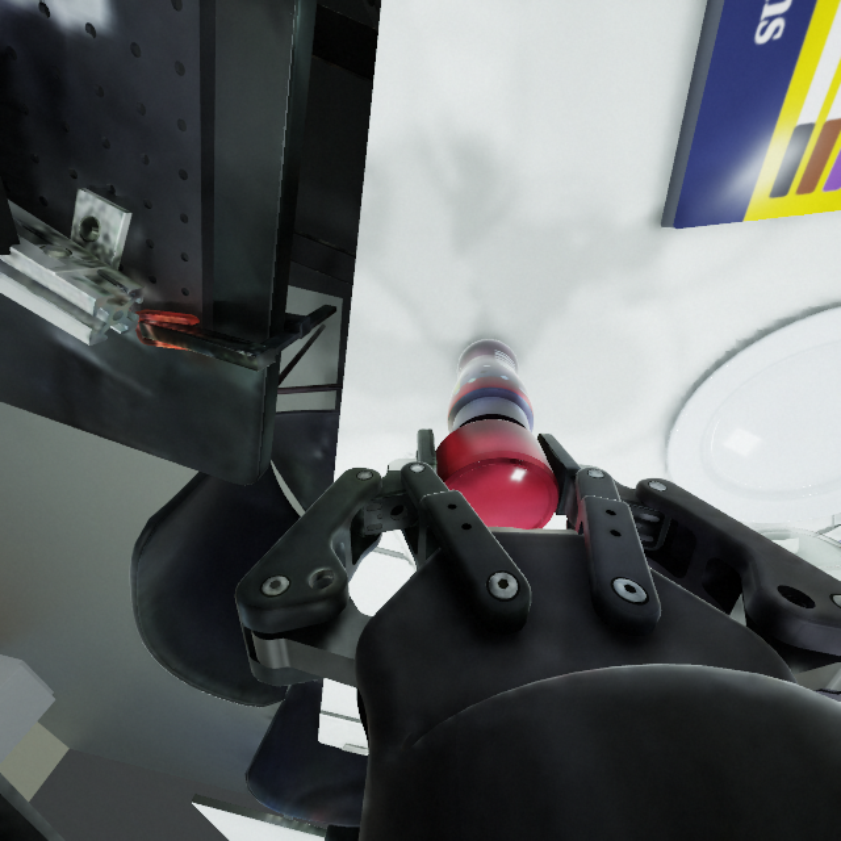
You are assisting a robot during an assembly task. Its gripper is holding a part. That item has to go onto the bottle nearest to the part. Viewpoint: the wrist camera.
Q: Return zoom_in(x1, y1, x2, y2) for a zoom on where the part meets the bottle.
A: zoom_in(430, 370, 620, 560)
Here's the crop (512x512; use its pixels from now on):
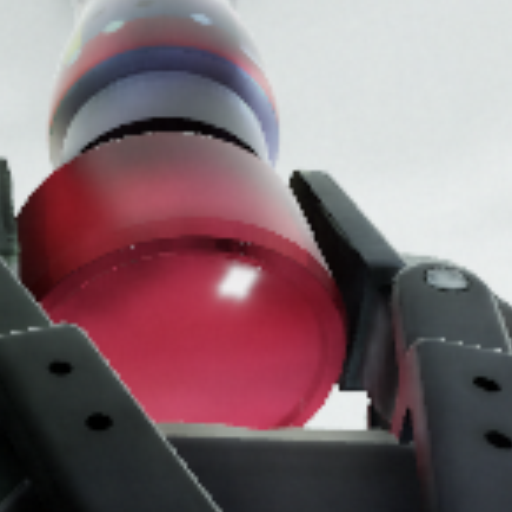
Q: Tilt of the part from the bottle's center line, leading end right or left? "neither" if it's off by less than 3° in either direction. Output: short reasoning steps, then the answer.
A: Leading end at [152, 257]
20 mm back along its center line: [168, 335]
If it were straight, that would be at [155, 337]
The difference has a component of 12.6 px right
At about 6.47 px/mm, that's 12.6 / 6.47 = 1.9 mm
Its rear end leans asin(1.9 / 20) = 5° that way, so its leading end points left
Final answer: left
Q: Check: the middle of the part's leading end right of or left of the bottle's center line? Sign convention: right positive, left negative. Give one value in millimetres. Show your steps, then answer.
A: Leading end at [152, 257], bottle at [165, 212]
Gap along the axis ≈ 16.7 mm
Pushed straight on, it lands at [149, 201]
Its miss has a component of 14.8 px left
Scale that way ≈ 5.3 px/mm
Offset = 14.8 / 5.3 = 2.8 mm
Final answer: -2.8
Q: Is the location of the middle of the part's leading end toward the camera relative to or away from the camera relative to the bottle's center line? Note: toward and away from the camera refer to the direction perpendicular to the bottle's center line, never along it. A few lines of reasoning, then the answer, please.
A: Leading end at [152, 257], bottle at [165, 212]
Gap along the axis ≈ 16.7 mm
Pushed straight on, it lands at [149, 201]
Its miss has a component of 11.2 px toward the camera
Scale that way ≈ 4.27 px/mm
Offset = 11.2 / 4.27 = 2.6 mm
Final answer: toward
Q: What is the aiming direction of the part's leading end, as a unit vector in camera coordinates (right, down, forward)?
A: [0.04, -0.50, 0.87]
